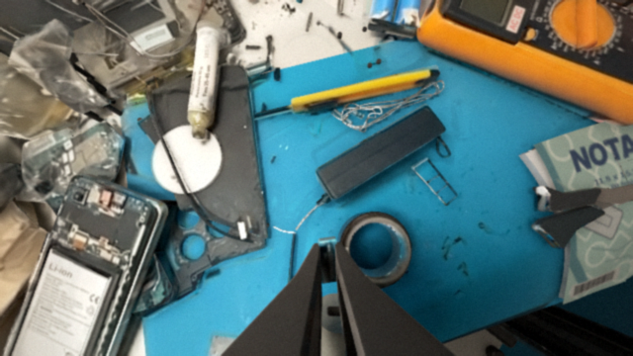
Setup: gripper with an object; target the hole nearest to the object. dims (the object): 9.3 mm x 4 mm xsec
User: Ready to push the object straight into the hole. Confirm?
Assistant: No. Tilt the object's tail end 3 degrees right and 12 degrees to the far side, pivoting on its leading end. Twist it 7 degrees clockwise, as seen from its tail end. Move the object 5.2 mm right and 6.7 mm to the near side. Then guide it straight in.
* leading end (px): (329, 280)
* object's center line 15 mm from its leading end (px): (328, 260)
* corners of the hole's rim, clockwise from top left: (327, 306), (347, 306), (349, 316), (327, 315)
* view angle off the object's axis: 39 degrees
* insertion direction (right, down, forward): [0.00, 0.97, 0.22]
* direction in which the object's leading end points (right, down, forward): [0.06, 0.91, 0.41]
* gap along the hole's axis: 13.3 mm
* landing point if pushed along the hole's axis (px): (328, 300)
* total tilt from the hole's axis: 12 degrees
